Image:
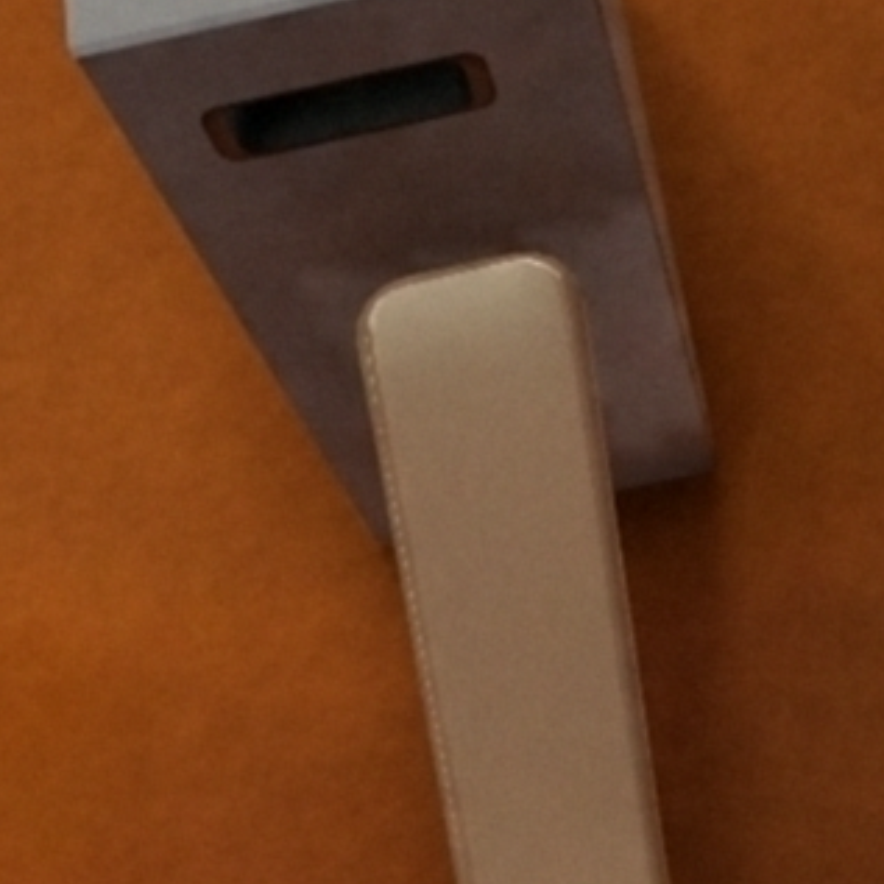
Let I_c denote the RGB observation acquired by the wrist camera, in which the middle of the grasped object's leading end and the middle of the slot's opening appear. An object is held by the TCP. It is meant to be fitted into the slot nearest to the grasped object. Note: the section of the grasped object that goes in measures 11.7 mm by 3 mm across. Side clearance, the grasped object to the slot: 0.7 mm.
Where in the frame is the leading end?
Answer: (463, 275)
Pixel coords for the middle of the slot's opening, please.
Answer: (350, 108)
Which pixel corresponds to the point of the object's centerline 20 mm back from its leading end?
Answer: (520, 616)
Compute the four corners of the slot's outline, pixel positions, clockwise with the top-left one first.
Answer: (219, 110), (460, 58), (477, 105), (244, 156)
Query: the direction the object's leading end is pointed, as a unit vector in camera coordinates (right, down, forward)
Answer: [-0.19, -0.84, 0.50]
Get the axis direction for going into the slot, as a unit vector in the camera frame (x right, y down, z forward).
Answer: [-0.18, -0.87, 0.46]
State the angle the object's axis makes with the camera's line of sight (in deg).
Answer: 56
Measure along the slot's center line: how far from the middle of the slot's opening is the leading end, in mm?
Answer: 11 mm
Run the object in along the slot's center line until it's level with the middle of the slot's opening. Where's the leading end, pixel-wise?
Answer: (436, 99)
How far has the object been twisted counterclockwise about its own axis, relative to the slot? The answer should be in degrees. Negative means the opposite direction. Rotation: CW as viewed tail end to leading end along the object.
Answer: -1
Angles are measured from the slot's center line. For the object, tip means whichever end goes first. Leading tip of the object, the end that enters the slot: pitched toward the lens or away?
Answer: Away
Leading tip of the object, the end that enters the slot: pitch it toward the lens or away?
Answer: Toward the lens
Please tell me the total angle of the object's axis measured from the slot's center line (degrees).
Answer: 3
